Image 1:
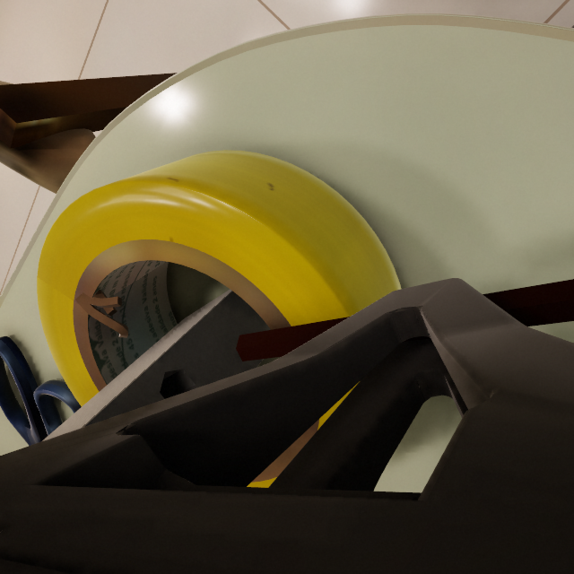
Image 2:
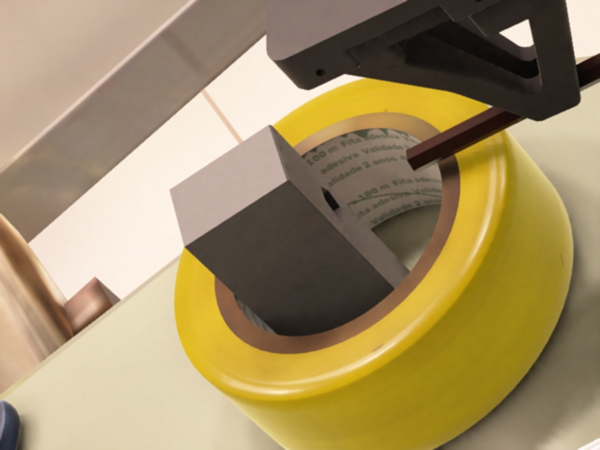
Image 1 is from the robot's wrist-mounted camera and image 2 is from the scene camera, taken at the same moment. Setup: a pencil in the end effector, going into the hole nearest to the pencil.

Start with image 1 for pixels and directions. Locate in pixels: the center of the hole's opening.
(178, 388)

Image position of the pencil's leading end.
(245, 347)

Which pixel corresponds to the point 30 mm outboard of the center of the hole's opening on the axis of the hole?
(250, 352)

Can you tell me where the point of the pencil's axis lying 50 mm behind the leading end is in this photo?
(441, 319)

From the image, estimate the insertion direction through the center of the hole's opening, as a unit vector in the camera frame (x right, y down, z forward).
[-0.72, 0.42, 0.56]

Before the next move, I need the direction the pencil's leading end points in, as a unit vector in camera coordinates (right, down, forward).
[-0.80, 0.18, 0.57]

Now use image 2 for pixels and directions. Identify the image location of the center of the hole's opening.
(332, 203)

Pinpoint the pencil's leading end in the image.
(412, 161)

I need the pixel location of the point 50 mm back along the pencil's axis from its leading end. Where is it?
(557, 88)

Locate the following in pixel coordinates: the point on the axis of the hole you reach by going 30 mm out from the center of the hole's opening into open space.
(417, 149)

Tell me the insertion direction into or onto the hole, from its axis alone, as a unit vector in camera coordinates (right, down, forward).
[-0.82, 0.52, 0.24]

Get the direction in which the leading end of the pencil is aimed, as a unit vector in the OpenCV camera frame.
[-0.80, 0.40, 0.45]

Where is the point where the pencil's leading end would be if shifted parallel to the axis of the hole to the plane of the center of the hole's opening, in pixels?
(338, 208)

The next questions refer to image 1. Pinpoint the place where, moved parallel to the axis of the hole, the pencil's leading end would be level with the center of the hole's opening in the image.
(183, 379)

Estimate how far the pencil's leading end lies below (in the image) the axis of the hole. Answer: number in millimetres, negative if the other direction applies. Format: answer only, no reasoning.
-1.6

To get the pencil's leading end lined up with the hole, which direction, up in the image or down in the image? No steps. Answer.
Down

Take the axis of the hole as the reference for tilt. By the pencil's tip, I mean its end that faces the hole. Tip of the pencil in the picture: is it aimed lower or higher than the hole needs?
higher

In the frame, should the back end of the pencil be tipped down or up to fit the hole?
up
